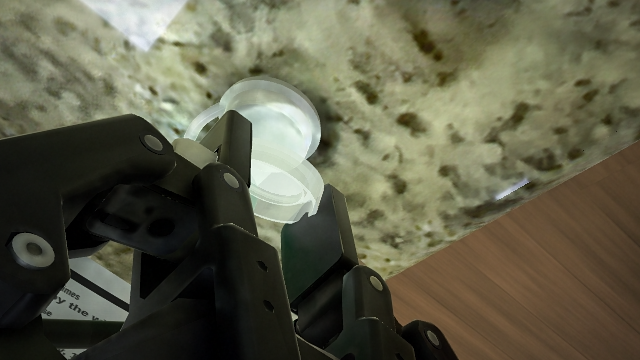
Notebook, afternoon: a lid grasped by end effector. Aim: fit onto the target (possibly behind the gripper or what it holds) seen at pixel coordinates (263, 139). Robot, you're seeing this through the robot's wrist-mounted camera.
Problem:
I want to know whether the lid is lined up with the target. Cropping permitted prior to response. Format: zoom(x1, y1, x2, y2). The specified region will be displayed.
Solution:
zoom(190, 30, 430, 270)
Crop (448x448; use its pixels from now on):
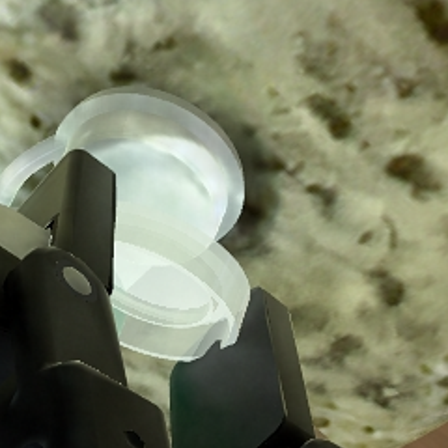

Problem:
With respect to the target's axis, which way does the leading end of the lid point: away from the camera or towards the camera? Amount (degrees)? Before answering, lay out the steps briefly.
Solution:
If it were straight, the lid would be seen about 43° from end-on
It's seen about 62° from end-on
Its back end leans 62 - 43 = 19° away from the camera, so its leading end points towards the camera
=> 19 deg towards

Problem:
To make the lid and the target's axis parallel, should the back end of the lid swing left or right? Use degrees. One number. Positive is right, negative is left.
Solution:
4

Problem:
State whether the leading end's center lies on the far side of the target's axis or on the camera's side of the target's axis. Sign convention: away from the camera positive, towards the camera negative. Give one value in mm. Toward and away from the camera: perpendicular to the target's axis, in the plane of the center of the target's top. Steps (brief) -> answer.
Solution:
Leading end at (153, 264), target at (136, 204)
Gap along the axis ≈ 9.8 mm
Pushed straight on, it lands at (168, 224)
Its miss has a component of 6.9 px away from the camera
Scale that way ≈ 4.79 px/mm
Offset = 6.9 / 4.79 = 1.4 mm
=> 1.4

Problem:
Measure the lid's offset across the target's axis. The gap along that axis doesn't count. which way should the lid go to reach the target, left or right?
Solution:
left

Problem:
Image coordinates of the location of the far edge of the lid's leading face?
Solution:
(137, 307)

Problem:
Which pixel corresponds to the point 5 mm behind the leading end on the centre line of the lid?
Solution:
(141, 290)

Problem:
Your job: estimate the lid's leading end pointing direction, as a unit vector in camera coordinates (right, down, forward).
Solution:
[0.33, -0.80, 0.49]

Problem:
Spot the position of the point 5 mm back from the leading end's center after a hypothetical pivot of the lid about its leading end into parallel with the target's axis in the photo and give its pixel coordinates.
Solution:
(145, 285)

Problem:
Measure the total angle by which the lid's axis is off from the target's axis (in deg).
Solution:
19
